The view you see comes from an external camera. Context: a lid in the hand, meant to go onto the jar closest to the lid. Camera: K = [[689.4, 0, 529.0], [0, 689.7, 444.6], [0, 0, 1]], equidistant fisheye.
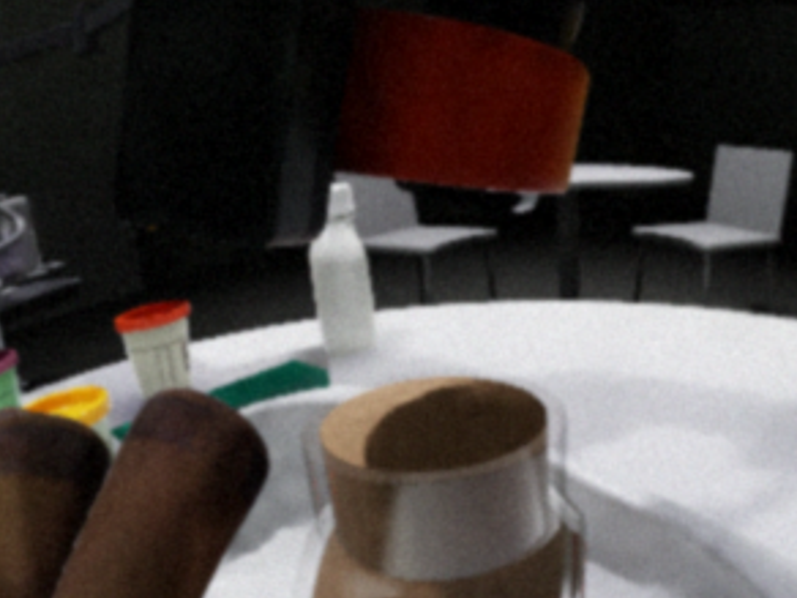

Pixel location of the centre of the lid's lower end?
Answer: (384, 161)

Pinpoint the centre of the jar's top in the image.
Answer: (432, 415)

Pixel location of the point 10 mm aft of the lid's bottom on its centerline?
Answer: (397, 79)

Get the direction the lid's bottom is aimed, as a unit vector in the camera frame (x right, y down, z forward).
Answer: [-0.19, 0.88, 0.43]

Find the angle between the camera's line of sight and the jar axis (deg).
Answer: 67

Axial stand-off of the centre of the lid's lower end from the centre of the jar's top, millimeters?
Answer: 35.8 mm

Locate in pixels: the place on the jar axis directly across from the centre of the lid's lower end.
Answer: (413, 157)

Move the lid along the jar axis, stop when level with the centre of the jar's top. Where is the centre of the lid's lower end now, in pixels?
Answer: (408, 435)

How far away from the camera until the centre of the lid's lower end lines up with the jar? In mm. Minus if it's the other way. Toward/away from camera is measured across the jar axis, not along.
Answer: 5.9

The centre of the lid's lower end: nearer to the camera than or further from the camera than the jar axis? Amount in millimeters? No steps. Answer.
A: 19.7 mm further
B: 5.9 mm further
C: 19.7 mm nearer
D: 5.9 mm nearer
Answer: D

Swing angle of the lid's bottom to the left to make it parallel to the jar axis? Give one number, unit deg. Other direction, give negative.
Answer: -12

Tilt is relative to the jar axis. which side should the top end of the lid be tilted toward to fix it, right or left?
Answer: left
